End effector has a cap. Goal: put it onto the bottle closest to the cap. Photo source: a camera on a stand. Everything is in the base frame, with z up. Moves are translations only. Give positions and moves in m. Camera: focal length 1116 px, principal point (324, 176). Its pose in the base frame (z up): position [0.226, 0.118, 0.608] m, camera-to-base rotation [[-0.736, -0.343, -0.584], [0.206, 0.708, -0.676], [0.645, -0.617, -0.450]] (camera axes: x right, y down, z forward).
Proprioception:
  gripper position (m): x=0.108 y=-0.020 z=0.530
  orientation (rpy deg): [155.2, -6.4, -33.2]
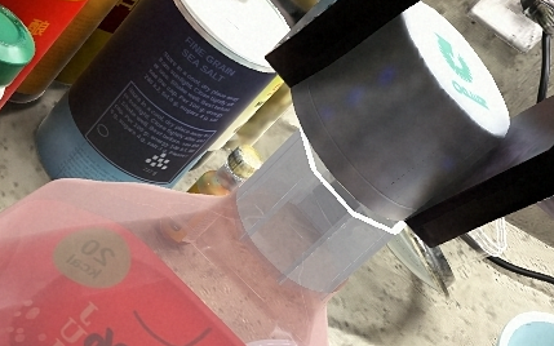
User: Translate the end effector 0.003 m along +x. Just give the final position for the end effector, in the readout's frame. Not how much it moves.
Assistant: x=0.111 y=-0.020 z=0.530
